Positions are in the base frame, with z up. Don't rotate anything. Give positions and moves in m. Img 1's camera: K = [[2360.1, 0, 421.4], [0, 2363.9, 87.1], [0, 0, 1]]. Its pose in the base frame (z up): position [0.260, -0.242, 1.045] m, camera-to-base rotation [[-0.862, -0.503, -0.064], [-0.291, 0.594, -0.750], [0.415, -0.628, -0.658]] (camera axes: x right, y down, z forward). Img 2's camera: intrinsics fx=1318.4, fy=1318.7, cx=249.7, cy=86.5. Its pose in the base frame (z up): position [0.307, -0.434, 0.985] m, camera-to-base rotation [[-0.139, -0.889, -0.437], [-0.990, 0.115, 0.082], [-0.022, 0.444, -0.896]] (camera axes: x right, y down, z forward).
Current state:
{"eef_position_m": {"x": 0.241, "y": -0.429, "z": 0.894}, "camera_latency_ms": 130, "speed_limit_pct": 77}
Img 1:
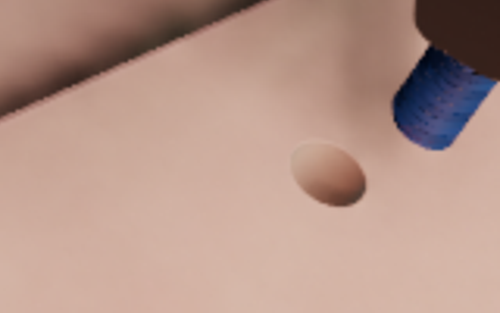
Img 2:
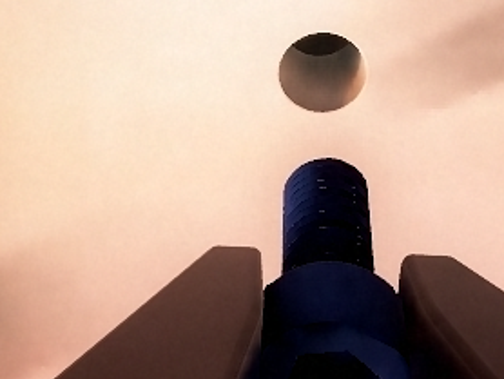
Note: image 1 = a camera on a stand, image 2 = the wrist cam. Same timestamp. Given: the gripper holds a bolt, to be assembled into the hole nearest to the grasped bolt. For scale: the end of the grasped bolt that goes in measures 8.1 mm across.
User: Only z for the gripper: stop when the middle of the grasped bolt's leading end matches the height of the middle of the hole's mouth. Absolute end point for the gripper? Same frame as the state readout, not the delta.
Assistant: {"x": 0.241, "y": -0.429, "z": 0.879}
